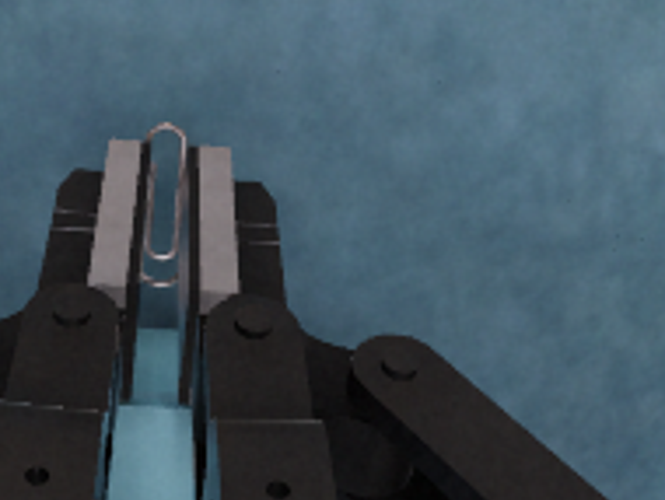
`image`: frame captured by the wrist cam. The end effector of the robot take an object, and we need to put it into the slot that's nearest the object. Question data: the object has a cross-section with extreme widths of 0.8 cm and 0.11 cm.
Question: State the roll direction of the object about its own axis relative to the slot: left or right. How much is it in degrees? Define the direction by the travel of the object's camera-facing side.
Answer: Can't tell exactly from this view: probably between 23° left and 11° right. A closer look or another angle would help.
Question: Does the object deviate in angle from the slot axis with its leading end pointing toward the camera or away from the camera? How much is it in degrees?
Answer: Away, 6°
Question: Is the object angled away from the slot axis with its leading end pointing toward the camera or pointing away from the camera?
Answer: Away
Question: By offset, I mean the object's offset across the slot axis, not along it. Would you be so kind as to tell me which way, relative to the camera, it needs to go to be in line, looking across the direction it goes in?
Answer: Toward the camera
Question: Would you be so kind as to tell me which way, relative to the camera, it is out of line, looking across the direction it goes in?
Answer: Away from the camera
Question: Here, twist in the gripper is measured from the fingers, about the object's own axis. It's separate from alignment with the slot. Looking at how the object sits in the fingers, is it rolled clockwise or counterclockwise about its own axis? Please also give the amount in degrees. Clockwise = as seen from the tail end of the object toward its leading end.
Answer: Can't tell exactly from this view: probably between 27° clockwise and 8° counterclockwise. A closer look or another angle would help.
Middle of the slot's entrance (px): [152, 395]
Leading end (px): [158, 286]
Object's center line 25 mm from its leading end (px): [168, 143]
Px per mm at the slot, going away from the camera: 2.0
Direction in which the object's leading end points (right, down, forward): [-0.08, 0.98, 0.20]
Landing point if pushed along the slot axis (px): [152, 387]
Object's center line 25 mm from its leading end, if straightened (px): [169, 140]
